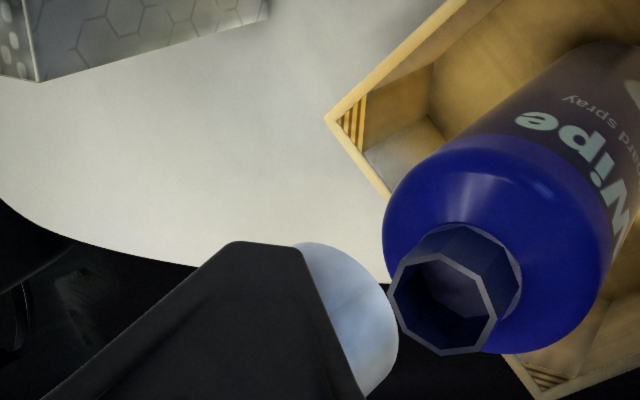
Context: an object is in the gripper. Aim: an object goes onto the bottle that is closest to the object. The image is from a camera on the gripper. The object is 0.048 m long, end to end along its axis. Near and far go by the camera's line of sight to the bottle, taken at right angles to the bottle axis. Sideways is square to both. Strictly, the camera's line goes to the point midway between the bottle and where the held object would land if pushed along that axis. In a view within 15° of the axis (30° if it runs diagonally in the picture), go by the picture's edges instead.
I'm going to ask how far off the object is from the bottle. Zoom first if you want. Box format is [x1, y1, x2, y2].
[200, 30, 570, 400]
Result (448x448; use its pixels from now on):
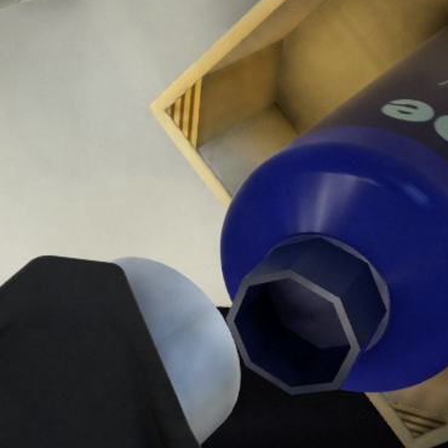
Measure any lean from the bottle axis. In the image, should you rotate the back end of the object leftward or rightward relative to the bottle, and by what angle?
Rightward, 3°
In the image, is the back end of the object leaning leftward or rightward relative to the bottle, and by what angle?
Leftward, 3°
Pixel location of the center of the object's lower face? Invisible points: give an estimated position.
x=155, y=346
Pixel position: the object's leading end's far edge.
x=111, y=396
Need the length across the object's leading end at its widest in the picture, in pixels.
198 px
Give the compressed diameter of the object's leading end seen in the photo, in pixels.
138 px
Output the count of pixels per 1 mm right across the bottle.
6.2
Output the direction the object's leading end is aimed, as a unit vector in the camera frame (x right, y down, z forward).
[0.57, -0.31, 0.76]
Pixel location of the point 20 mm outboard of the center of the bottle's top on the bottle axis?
x=236, y=396
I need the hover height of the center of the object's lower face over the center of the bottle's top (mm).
24 mm
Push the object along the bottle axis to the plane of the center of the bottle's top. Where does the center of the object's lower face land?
x=228, y=278
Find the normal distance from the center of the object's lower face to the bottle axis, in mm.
14 mm
